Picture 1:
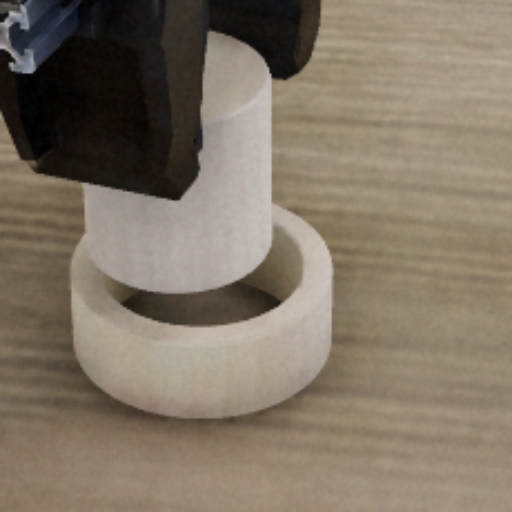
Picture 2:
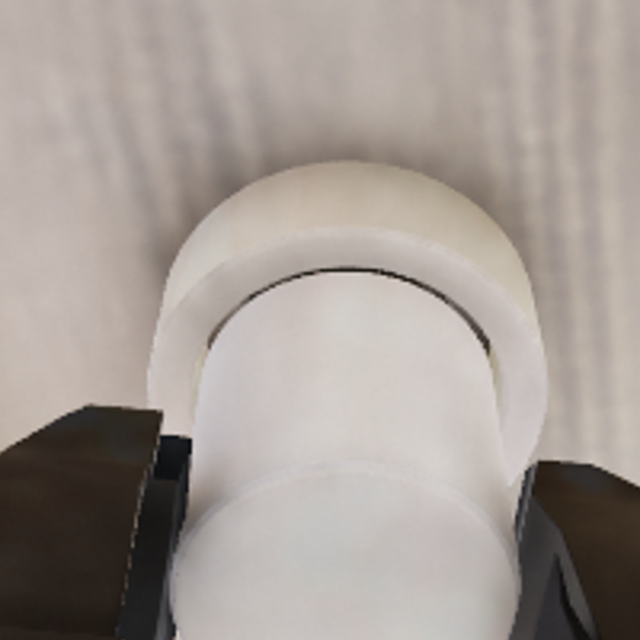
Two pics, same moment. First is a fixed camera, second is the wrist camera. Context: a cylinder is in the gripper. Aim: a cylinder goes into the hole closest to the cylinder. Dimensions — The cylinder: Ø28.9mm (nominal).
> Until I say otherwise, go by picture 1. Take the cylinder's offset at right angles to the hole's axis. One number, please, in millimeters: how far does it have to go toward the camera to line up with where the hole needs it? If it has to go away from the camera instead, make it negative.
+1.0 mm

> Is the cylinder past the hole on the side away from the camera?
Yes

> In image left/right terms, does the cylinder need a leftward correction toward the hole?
No

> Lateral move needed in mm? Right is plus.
3.4 mm

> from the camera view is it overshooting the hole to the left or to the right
to the left
